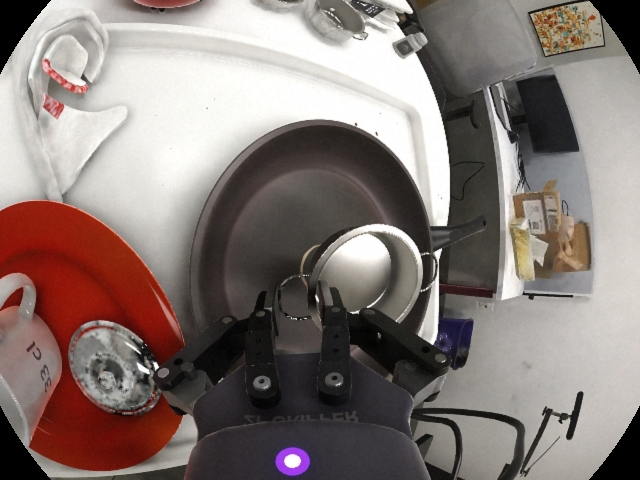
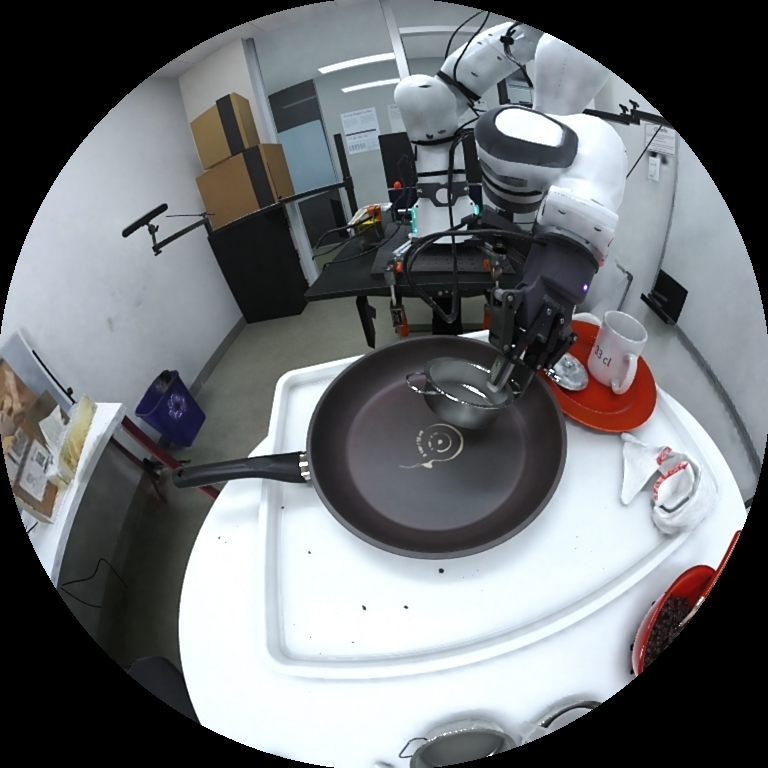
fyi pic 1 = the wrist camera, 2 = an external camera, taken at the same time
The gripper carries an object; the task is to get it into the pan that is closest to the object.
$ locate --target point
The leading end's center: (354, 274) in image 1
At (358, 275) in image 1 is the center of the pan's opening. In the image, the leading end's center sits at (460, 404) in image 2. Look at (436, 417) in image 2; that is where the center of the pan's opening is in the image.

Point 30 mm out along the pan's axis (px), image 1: (381, 278)
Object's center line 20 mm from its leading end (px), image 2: (466, 389)
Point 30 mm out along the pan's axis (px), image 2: (435, 400)
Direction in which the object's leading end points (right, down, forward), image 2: [-0.15, 0.84, 0.52]
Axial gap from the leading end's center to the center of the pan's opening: 21.5 mm
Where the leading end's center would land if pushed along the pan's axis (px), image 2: (459, 416)
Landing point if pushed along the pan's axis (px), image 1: (338, 272)
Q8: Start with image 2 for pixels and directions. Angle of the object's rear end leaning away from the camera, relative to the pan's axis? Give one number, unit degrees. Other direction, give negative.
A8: 18
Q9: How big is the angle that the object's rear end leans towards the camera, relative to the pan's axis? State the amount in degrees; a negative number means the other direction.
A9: -18
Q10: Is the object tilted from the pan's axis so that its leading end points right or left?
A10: Left
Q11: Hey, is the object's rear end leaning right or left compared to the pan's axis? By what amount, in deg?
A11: 15 degrees right
